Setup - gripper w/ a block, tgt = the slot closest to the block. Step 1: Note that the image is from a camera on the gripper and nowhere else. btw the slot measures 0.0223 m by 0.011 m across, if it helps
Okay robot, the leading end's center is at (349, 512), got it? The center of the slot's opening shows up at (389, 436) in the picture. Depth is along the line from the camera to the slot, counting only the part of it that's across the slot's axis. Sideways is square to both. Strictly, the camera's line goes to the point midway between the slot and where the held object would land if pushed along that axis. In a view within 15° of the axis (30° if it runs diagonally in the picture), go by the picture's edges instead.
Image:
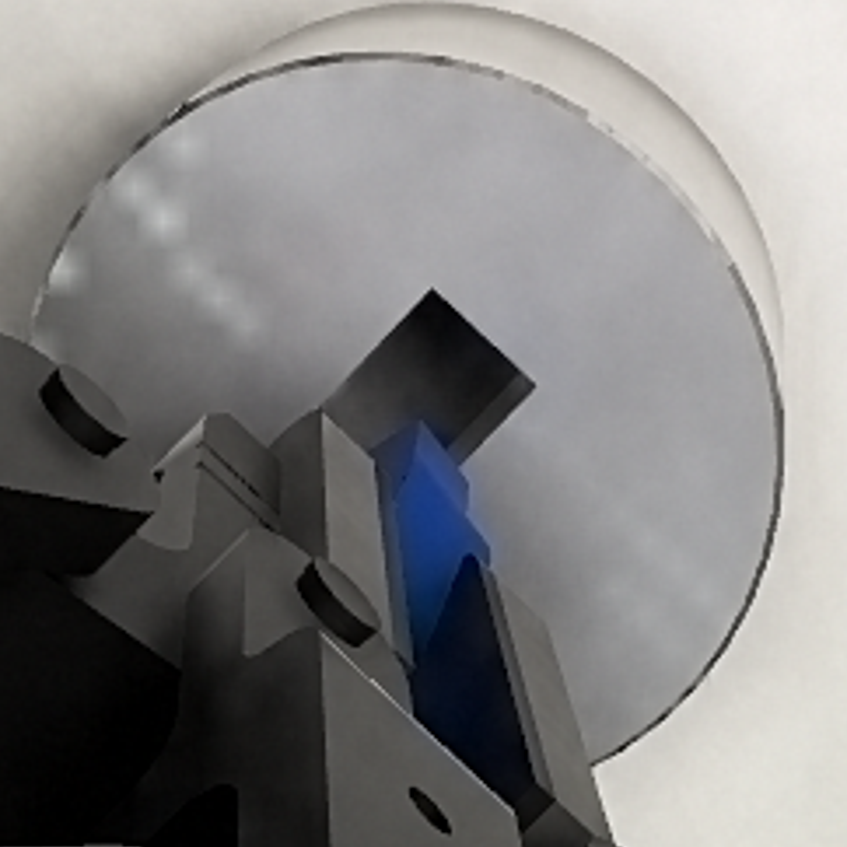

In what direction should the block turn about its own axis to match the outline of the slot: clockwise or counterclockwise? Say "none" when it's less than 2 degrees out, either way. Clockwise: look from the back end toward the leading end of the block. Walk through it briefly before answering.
Across its leading end, its midline runs from (324, 479) to (374, 544)
Matched to the slot, that would run from (317, 484) to (381, 539)
So it's rolled about 13° clockwise
=> Counterclockwise
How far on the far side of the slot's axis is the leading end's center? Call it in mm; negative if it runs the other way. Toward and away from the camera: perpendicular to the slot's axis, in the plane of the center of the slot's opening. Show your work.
Leading end at (349, 512), slot at (389, 436)
Gap along the axis ≈ 4.9 mm
Pushed straight in, it lands at (360, 490)
Its miss has a component of 61.6 px away from the camera
Scale that way ≈ 12.21 px/mm
Offset = 61.6 / 12.21 = 5.0 mm
=> 5.0
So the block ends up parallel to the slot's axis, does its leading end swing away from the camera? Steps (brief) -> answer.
Leading end at (349, 512)
10 mm back along its center line: (337, 574)
If it were straight, that would be at (325, 559)
The difference has a component of 8.6 px away from the camera
At about 13.06 px/mm, that's 8.6 / 13.06 = 0.7 mm
Its back end leans asin(0.7 / 10) = 4° that way, so its leading end points towards the camera
=> Yes
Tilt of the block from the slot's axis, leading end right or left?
Left
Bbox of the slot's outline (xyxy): [245, 287, 537, 582]
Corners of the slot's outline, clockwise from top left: (431, 287), (537, 386), (347, 582), (245, 485)
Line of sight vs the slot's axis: 20 degrees
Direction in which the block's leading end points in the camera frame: [0.10, -0.20, 0.97]
